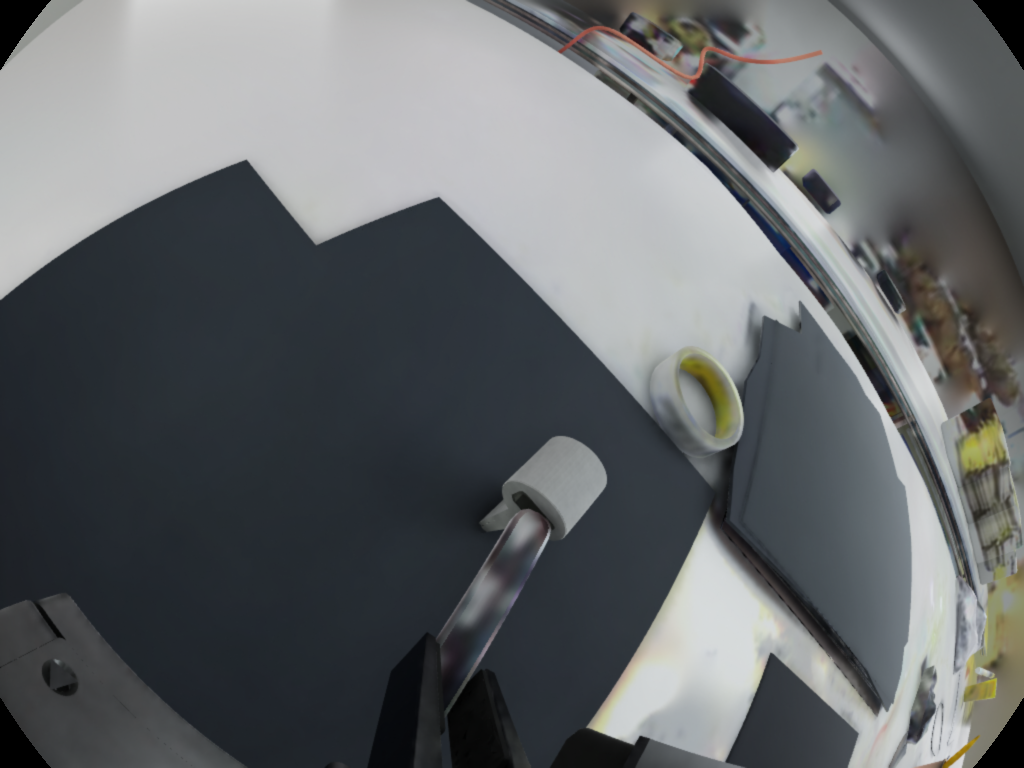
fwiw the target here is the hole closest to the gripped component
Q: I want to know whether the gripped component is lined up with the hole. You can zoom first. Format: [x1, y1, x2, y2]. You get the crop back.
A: [410, 430, 600, 620]
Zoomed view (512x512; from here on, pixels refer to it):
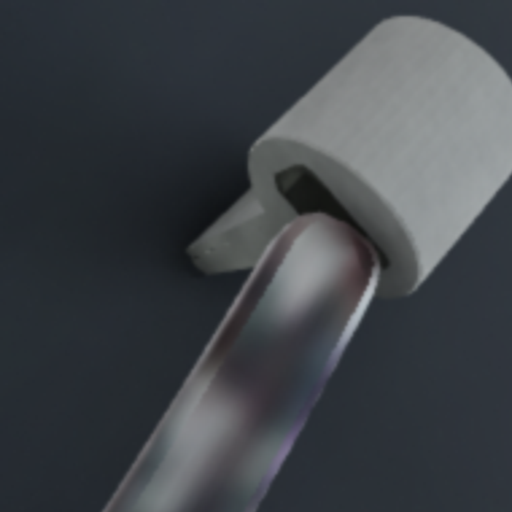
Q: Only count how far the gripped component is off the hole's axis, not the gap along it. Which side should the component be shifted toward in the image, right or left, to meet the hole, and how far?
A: Left, 2.6 mm
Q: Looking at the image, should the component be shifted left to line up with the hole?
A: Yes
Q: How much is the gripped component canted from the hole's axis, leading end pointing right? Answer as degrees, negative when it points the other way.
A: -12.5
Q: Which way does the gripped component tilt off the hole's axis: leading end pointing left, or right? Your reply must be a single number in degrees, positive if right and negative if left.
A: -12.5
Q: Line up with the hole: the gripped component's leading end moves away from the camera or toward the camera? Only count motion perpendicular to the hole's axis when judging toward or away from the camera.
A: away
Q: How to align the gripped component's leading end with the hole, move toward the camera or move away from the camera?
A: away
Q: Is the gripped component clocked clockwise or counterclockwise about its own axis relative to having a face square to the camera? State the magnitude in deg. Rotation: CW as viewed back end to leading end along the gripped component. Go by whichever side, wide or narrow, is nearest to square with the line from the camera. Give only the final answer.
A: 12.0° clockwise
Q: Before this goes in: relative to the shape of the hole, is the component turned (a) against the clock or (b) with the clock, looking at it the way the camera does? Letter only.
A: a
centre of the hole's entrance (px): [330, 221]
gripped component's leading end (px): [342, 231]
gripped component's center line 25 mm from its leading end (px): [273, 353]
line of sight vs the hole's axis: 63.7°
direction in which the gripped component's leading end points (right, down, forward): [0.46, -0.60, 0.65]
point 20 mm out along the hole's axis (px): [253, 301]
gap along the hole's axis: 1.0 mm
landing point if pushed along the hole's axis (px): [346, 227]
